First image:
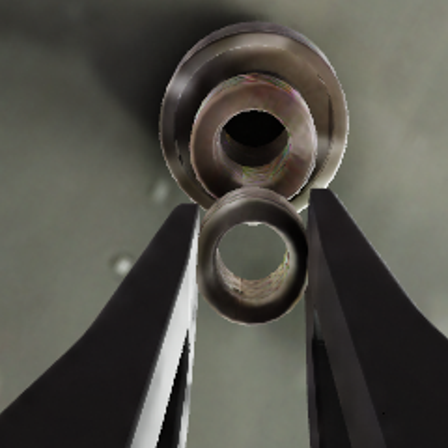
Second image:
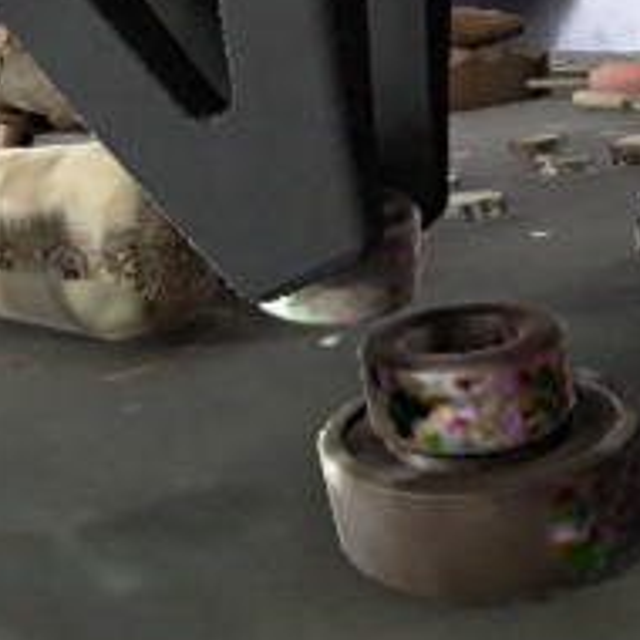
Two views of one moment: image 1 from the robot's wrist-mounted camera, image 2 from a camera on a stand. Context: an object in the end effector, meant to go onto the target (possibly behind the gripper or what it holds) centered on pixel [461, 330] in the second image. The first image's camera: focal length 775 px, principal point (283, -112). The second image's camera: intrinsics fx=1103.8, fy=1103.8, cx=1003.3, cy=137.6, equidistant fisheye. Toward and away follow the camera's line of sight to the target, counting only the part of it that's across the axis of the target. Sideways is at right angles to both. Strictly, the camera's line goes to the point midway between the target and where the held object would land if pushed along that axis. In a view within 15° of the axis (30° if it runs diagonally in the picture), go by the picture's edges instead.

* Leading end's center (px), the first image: (252, 243)
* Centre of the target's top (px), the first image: (253, 148)
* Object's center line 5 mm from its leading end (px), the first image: (252, 254)
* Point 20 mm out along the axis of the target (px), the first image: (254, 199)
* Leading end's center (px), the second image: (335, 298)
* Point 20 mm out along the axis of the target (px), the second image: (437, 101)
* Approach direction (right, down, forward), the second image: [0.00, 0.99, 0.16]
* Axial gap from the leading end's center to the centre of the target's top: 2.5 mm
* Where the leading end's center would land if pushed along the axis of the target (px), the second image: (339, 324)
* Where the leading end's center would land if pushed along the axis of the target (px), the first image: (252, 236)
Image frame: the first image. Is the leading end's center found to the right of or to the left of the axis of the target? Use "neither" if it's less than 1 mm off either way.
neither
